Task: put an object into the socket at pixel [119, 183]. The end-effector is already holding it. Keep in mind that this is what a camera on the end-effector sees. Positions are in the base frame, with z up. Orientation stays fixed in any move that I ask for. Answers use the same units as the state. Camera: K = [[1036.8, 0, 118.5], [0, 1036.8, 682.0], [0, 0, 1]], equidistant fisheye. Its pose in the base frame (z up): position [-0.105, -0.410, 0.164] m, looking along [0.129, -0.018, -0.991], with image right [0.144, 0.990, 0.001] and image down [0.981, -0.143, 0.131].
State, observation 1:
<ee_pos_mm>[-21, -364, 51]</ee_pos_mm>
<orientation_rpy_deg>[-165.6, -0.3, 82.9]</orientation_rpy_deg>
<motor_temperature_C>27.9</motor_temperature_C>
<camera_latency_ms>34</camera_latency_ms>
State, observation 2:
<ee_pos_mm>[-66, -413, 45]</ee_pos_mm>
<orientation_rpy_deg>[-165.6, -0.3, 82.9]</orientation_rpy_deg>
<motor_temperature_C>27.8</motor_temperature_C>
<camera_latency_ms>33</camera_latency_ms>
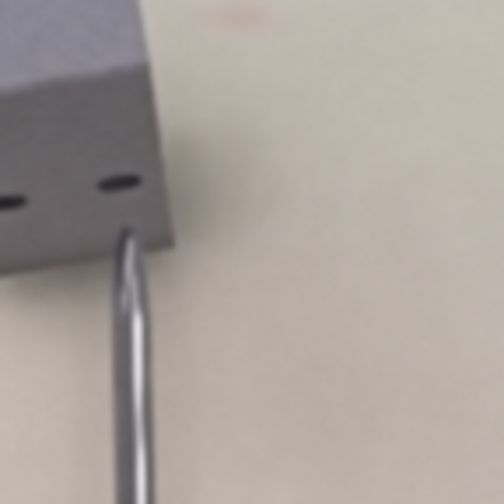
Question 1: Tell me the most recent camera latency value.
33 ms
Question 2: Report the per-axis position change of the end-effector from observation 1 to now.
[-45, -49, -6]
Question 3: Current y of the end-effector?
-413 mm
